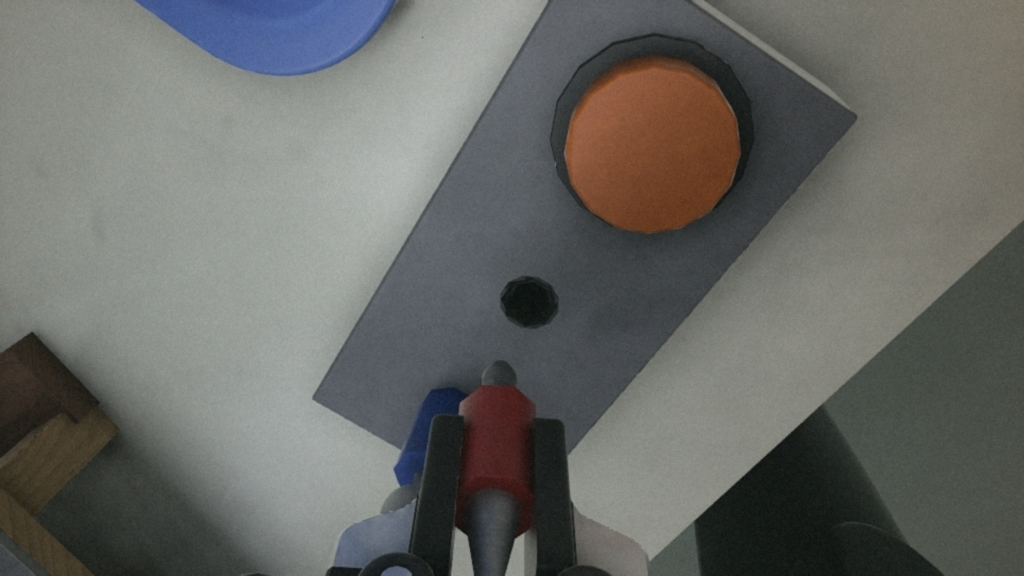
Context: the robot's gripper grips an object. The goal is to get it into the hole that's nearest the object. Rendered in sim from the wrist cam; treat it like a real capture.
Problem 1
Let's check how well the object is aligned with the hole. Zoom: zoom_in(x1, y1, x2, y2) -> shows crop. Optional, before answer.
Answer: zoom_in(390, 280, 600, 490)
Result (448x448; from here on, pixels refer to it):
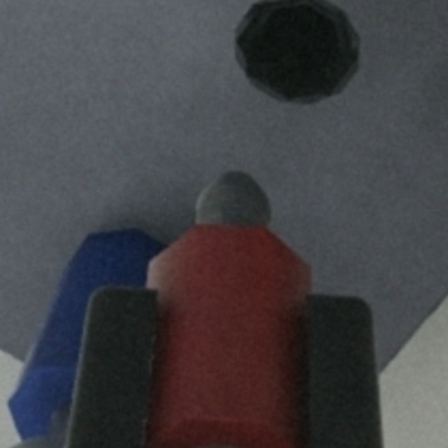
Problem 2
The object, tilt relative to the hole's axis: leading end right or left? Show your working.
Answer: Leading end at (235, 188)
30 mm back along its center line: (225, 368)
If it were straight, that would be at (185, 360)
The difference has a component of 41.0 px right
At about 10.73 px/mm, that's 41.0 / 10.73 = 3.8 mm
Its tail end leans asin(3.8 / 30) = 7° that way, so its leading end points left
Answer: Left
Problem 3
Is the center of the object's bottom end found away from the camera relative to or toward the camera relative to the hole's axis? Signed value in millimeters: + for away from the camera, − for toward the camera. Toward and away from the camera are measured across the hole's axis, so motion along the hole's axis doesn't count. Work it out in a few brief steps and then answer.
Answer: Leading end at (235, 188), hole at (296, 48)
Gap along the axis ≈ 23.1 mm
Pushed straight in, it lands at (264, 87)
Its miss has a component of 45.7 px away from the camera
Scale that way ≈ 7.23 px/mm
Offset = 45.7 / 7.23 = 6.3 mm
Answer: 6.3
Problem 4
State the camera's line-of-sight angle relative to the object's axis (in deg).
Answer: 34°
